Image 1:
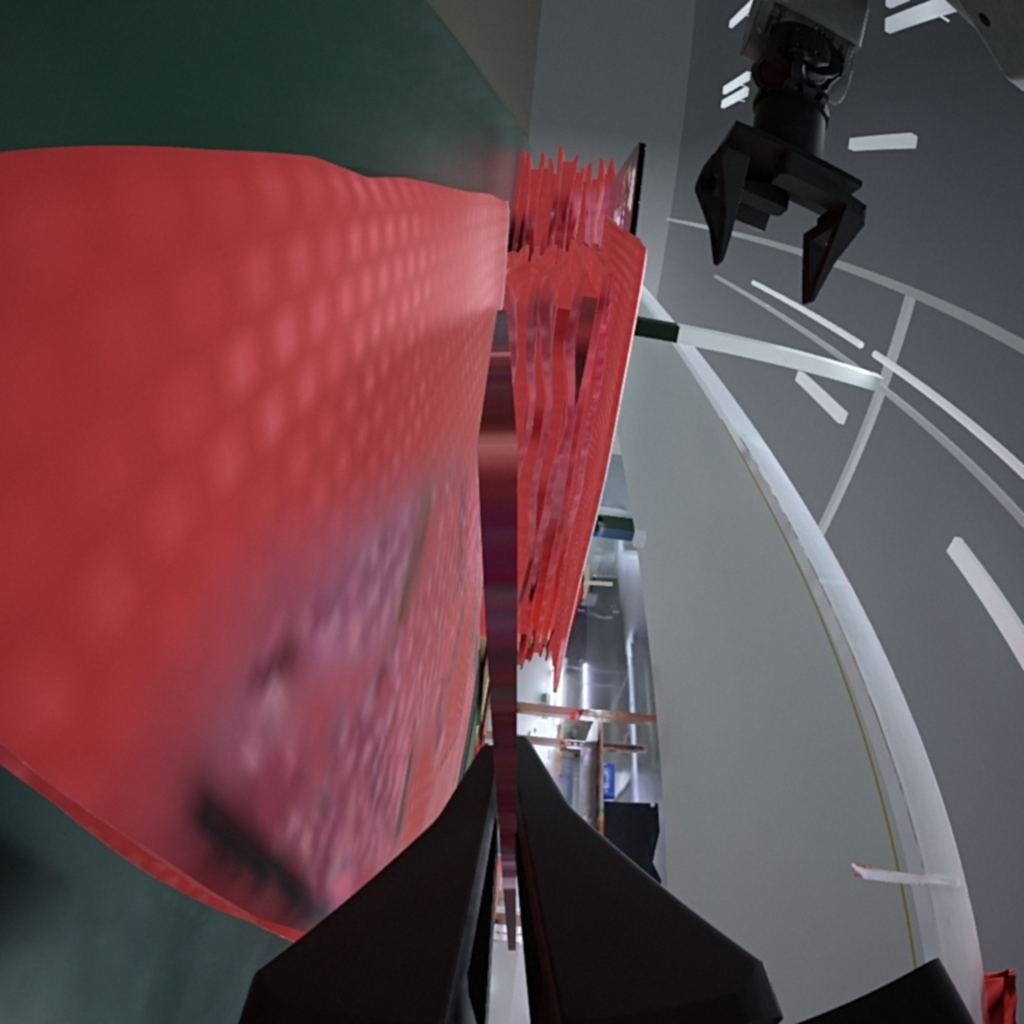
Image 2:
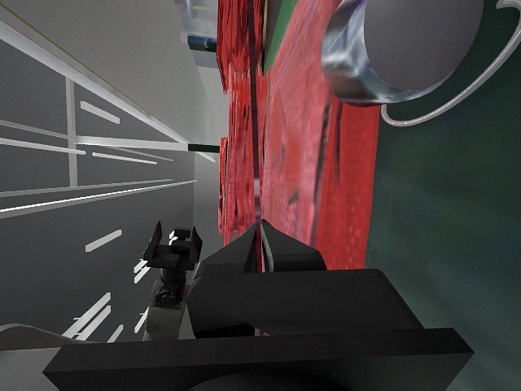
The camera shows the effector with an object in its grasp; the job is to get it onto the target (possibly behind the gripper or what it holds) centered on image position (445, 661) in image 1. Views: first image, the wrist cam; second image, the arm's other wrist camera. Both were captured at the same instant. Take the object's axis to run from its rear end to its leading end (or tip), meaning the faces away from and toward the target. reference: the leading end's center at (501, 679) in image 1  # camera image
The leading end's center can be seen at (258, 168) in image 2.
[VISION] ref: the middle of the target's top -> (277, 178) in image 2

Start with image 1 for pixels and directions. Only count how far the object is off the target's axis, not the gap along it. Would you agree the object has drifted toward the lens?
No
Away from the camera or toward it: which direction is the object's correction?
Toward the camera.
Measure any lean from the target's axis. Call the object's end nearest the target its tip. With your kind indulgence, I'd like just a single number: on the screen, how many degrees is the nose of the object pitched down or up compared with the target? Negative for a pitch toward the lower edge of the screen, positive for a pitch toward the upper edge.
-8°
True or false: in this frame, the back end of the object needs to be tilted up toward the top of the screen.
False
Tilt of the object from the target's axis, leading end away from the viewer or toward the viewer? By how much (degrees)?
0 deg
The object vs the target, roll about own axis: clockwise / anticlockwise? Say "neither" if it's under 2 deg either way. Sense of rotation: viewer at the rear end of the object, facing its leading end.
clockwise
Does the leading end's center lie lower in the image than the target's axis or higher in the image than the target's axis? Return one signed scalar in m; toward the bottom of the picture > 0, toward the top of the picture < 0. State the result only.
+0.0033
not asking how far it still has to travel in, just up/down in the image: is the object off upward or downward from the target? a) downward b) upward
a
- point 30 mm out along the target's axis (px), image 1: (531, 673)
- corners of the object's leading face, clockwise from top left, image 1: (497, 289), (505, 707), (508, 953), (477, 460)
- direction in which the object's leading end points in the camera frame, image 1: [-1.00, 0.01, -0.01]
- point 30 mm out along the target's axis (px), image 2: (248, 176)
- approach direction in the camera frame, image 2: [0.99, 0.04, 0.13]
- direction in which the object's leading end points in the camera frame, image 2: [1.00, -0.03, 0.01]
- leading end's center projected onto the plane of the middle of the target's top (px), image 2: (277, 169)
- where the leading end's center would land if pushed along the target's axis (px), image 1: (447, 671)
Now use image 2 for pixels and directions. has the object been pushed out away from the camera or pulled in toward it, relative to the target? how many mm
pushed out away from the camera, 2.4 mm
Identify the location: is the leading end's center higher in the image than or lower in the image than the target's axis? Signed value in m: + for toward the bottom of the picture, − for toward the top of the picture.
-0.0088
